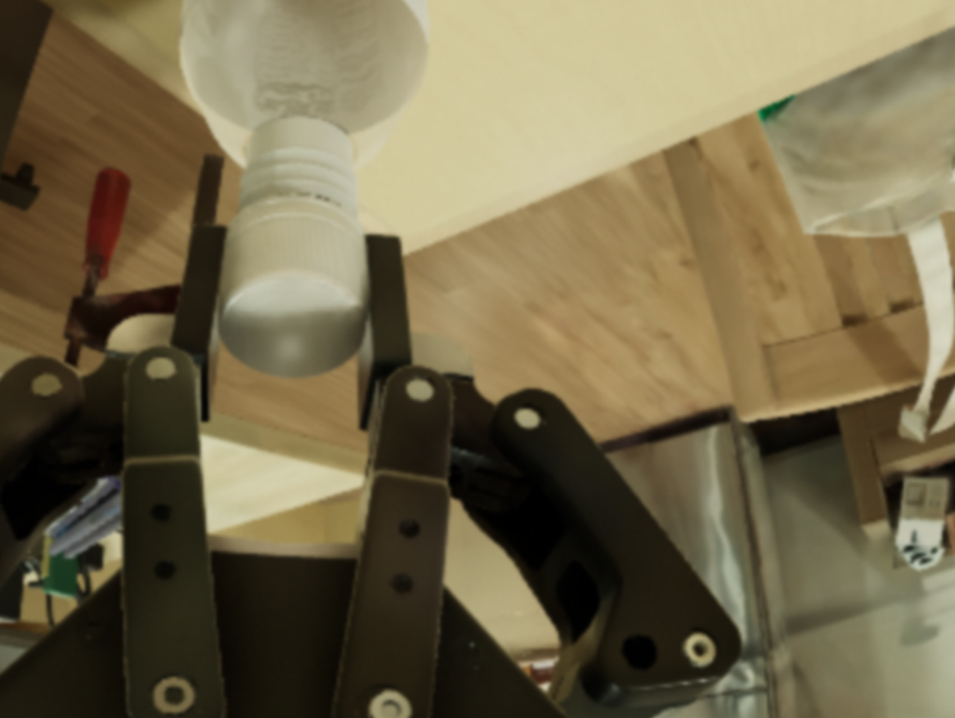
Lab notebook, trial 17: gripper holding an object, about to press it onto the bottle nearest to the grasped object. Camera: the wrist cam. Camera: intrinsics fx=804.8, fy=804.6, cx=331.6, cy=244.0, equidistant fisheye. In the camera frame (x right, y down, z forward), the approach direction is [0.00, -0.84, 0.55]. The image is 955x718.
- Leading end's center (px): [295, 254]
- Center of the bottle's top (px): [297, 227]
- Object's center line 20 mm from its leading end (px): [292, 318]
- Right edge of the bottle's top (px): [355, 228]
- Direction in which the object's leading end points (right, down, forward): [0.00, -0.62, 0.78]
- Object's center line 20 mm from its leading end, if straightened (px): [292, 337]
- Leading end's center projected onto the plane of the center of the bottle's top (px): [296, 228]
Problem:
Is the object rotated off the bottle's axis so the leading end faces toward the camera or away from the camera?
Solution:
Away
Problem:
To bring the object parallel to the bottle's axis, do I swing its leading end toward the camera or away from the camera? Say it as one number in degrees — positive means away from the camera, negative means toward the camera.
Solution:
-18
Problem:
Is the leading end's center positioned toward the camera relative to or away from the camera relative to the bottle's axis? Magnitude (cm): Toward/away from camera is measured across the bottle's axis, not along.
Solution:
Away, 0.06 cm
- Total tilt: 18°
